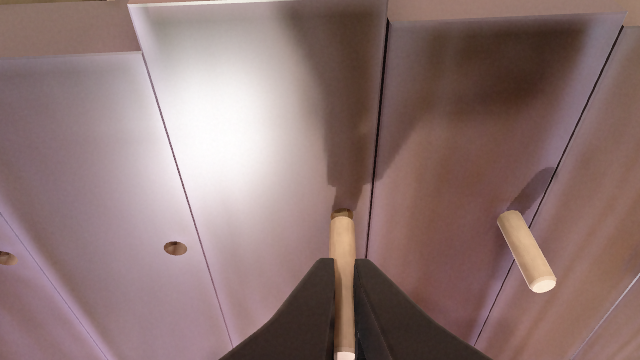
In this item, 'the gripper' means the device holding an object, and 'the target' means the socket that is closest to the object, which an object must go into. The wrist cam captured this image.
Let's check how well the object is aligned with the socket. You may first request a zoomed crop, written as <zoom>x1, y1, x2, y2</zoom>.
<zoom>280, 190, 450, 360</zoom>
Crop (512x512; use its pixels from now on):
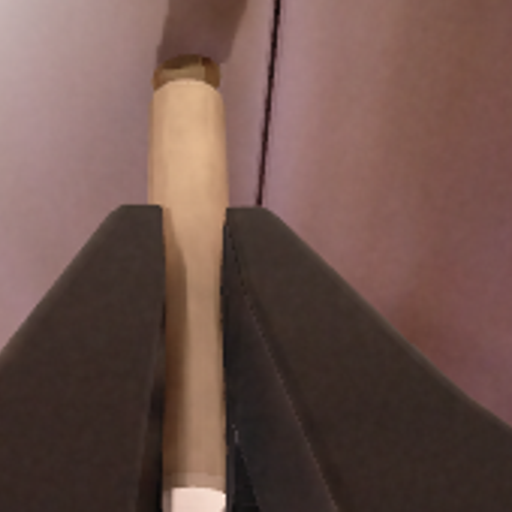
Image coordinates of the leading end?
(186, 97)
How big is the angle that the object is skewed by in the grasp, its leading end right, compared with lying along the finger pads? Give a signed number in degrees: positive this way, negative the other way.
0
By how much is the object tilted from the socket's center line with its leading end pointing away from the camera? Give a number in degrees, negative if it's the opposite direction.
-5
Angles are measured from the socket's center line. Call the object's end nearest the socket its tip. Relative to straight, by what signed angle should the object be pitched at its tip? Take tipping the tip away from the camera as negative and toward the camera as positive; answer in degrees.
-5°
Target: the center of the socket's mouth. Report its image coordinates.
(186, 78)
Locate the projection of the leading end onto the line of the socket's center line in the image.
(190, 102)
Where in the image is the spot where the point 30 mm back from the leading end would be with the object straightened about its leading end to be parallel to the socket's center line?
(243, 480)
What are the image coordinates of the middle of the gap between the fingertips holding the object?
(189, 286)
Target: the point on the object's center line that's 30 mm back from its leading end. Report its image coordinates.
(192, 502)
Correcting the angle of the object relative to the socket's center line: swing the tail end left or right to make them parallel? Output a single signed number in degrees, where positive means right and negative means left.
6
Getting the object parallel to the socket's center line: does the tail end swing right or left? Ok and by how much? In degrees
Right, 6°
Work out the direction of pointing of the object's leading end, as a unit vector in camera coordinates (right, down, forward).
[0.02, -0.75, 0.66]
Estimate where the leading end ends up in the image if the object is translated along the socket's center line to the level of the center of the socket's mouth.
(182, 73)
